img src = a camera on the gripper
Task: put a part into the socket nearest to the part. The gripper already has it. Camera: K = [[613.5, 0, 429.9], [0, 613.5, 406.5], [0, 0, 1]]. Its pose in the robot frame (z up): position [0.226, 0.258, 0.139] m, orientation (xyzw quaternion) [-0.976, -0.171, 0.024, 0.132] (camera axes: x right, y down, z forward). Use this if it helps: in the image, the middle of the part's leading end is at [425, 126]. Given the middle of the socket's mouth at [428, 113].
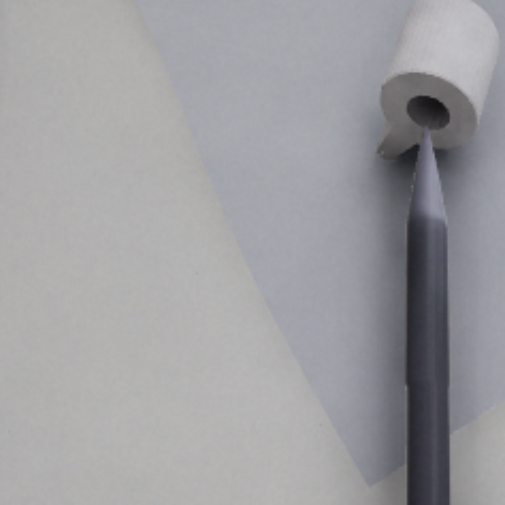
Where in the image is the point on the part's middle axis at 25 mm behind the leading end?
[426, 226]
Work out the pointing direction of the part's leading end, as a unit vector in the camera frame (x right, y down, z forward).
[-0.01, -0.96, 0.27]
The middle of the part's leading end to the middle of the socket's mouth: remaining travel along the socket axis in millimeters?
1.9 mm
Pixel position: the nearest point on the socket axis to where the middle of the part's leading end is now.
[426, 120]
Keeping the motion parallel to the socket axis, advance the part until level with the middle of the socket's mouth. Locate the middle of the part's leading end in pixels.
[427, 119]
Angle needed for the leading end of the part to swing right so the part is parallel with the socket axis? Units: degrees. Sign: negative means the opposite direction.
14.8
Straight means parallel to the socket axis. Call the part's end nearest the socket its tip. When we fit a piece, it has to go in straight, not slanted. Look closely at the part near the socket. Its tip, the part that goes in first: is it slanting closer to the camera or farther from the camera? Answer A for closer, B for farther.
B
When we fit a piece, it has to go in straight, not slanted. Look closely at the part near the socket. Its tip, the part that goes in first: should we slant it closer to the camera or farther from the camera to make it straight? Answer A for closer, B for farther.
A
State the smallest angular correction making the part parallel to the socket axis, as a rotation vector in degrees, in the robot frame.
[0, 0, -15]
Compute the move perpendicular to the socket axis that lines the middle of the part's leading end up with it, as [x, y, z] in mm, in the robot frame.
[0.1, 0.0, 2.0]
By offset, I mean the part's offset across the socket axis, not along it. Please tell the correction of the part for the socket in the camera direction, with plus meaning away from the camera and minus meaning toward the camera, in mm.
-2.0 mm
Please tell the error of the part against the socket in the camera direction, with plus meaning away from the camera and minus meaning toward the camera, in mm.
+2.0 mm
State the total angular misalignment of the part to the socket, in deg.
15.2
